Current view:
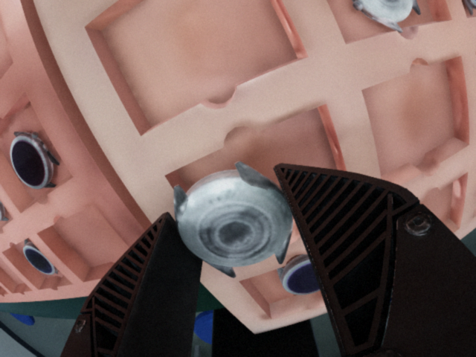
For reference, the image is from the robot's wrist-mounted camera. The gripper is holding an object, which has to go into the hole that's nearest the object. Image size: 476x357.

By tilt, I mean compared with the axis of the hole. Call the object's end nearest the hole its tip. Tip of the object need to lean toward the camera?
No

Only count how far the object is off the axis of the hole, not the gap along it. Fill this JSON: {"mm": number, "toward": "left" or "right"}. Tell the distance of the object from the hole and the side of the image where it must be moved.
{"mm": 15.8, "toward": "right"}

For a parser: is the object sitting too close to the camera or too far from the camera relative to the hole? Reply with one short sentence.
It is too close to the camera.

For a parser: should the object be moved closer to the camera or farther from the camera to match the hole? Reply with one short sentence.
It should be moved farther from the camera.
